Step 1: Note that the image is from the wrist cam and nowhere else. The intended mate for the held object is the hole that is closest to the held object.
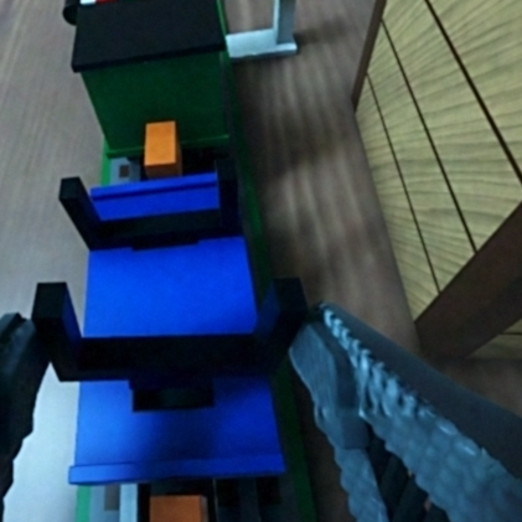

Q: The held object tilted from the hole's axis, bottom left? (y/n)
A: Yes
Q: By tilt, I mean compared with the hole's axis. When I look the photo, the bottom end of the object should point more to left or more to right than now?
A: right
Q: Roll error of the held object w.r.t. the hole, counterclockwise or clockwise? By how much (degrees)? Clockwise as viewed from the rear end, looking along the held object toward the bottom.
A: 0 deg
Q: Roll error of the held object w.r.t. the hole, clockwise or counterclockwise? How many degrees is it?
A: 0 deg
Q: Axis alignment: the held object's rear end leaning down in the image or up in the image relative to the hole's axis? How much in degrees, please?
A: 7 deg up
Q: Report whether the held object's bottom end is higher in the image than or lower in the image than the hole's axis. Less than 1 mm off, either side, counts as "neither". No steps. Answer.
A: neither
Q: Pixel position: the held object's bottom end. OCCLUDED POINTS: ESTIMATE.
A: x=167, y=376
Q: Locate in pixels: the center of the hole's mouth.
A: x=171, y=387
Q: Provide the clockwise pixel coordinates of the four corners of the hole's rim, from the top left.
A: x=135, y=373, x=207, y=367, x=210, y=403, x=135, y=409
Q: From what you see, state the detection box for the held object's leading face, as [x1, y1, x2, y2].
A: [130, 361, 204, 391]
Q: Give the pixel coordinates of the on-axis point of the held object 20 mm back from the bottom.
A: x=168, y=345
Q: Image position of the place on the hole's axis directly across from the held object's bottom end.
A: x=165, y=378
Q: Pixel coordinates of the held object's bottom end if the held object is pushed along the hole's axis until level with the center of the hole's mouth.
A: x=172, y=386
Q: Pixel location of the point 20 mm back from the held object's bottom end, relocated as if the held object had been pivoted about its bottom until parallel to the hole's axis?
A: x=154, y=355
